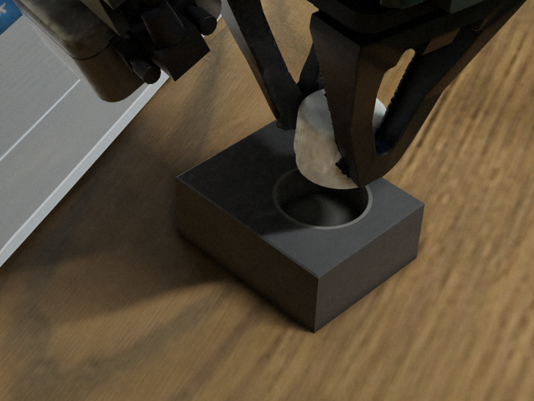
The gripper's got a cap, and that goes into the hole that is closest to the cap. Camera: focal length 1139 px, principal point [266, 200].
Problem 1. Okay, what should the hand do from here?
Move the cap 4.7 mm left and 3.1 mm towards the camera. Then slide it straight in.
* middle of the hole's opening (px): [322, 195]
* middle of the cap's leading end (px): [338, 162]
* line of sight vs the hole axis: 49.7°
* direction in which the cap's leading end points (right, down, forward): [-0.03, 0.76, 0.64]
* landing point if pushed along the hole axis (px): [336, 190]
